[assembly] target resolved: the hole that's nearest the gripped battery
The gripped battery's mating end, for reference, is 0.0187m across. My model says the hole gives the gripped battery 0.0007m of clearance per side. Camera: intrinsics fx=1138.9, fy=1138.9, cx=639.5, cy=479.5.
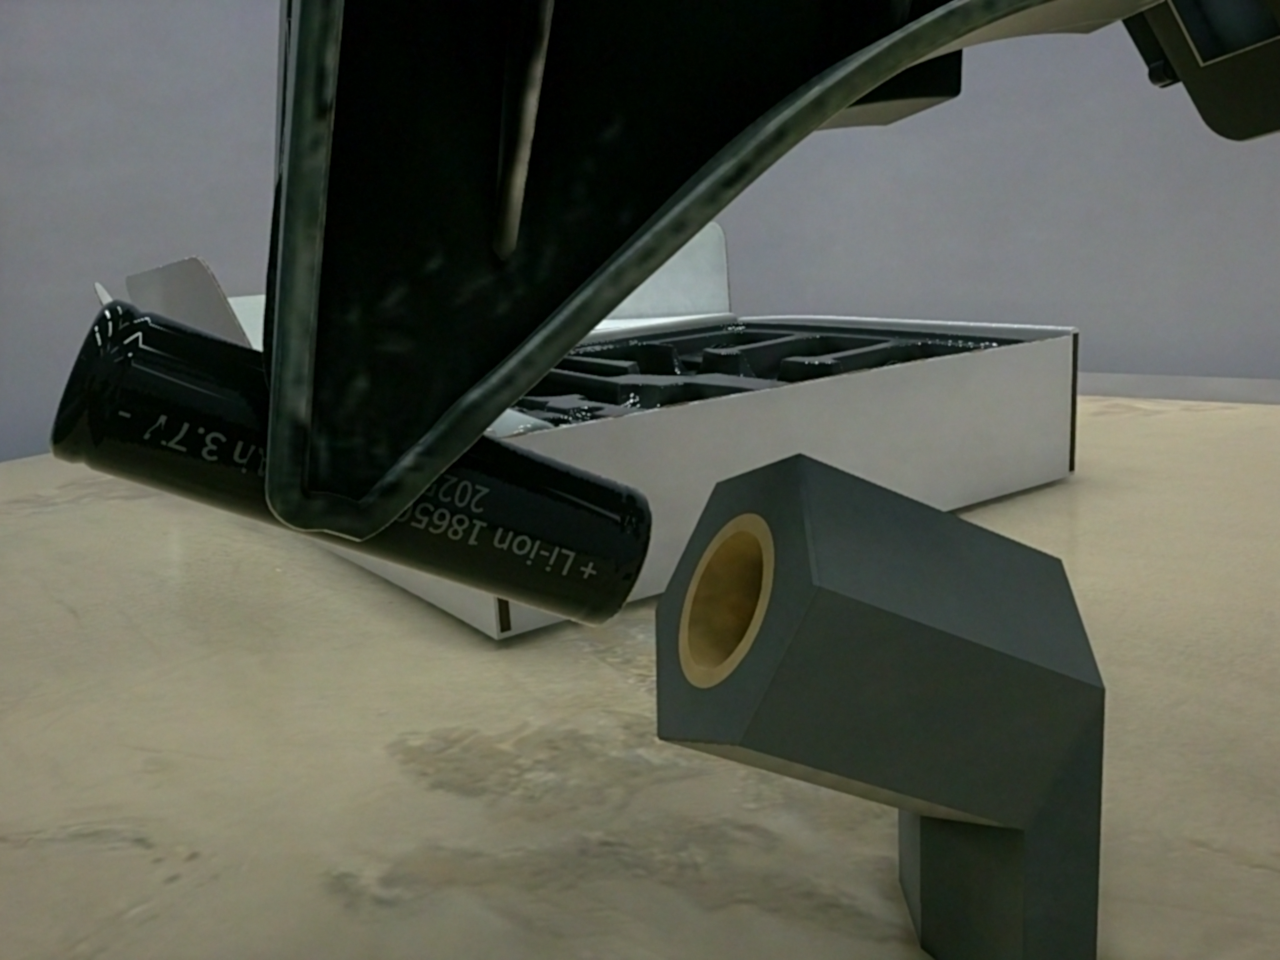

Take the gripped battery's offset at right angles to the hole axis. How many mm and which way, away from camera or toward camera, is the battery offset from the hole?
6.7 mm toward the camera.
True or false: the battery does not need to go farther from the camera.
False
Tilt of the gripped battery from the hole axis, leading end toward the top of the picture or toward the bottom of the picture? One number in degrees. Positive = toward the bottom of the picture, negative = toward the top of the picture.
0
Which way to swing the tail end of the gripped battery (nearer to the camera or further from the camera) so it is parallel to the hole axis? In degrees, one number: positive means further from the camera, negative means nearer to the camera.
1
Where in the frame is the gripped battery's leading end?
(624, 560)
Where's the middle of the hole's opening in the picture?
(723, 599)
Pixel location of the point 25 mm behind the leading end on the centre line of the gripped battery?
(442, 496)
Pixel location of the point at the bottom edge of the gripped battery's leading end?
(600, 629)
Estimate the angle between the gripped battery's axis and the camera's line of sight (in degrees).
69°
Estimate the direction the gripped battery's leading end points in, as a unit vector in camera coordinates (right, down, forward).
[0.87, 0.33, 0.35]
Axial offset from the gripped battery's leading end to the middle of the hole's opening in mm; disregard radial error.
18.4 mm
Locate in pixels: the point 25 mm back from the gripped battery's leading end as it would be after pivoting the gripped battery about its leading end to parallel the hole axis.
(441, 497)
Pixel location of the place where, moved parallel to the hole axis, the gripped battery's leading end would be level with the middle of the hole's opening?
(746, 602)
